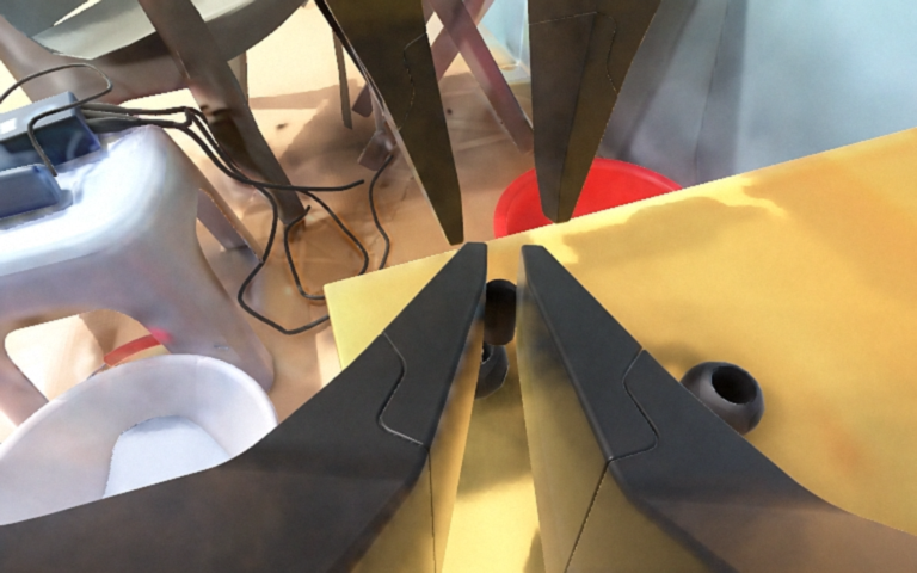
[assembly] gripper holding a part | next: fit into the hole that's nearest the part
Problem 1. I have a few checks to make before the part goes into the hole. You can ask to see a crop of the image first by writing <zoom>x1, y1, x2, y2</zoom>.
<zoom>410, 250, 570, 410</zoom>
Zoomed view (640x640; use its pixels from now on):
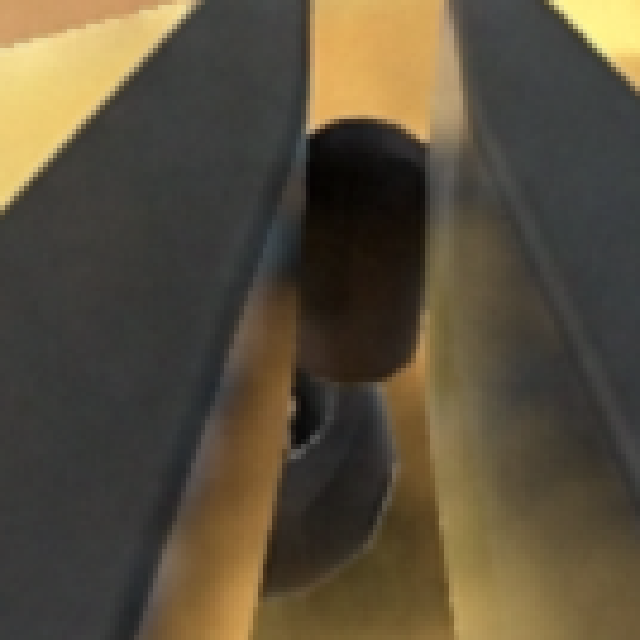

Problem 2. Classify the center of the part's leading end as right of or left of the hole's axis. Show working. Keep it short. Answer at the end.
Leading end at (348, 338), hole at (253, 392)
Gap along the axis ≈ 9.5 mm
Pushed straight in, it lands at (340, 427)
Its miss has a component of 89.1 px right
Scale that way ≈ 17.11 px/mm
Offset = 89.1 / 17.11 = 5.2 mm
=> Right

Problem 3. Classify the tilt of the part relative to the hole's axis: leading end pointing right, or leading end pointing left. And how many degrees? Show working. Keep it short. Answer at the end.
Leading end at (348, 338)
10 mm back along its center line: (361, 200)
If it were straight, that would be at (359, 227)
The difference has a component of 1.4 px right
At about 19.99 px/mm, that's 1.4 / 19.99 = 0.1 mm
Its rear end leans asin(0.1 / 10) = 1° that way, so its leading end points left
=> Left, 1°

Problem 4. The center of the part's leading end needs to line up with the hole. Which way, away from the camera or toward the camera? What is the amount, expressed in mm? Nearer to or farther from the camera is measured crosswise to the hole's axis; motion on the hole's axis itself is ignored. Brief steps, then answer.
Leading end at (348, 338), hole at (253, 392)
Gap along the axis ≈ 9.5 mm
Pushed straight in, it lands at (340, 427)
Its miss has a component of 29.7 px toward the camera
Scale that way ≈ 14.78 px/mm
Offset = 29.7 / 14.78 = 2.0 mm
=> Away, 2.0 mm

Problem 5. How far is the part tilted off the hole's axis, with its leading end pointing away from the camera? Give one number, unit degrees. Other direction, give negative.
-11

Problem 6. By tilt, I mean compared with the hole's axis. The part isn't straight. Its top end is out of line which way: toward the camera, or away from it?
away

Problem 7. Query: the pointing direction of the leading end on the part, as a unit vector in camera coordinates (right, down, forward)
[-0.01, 0.76, 0.65]

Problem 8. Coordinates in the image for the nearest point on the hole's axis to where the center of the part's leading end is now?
(255, 301)

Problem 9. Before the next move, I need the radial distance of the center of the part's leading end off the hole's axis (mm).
5.6 mm
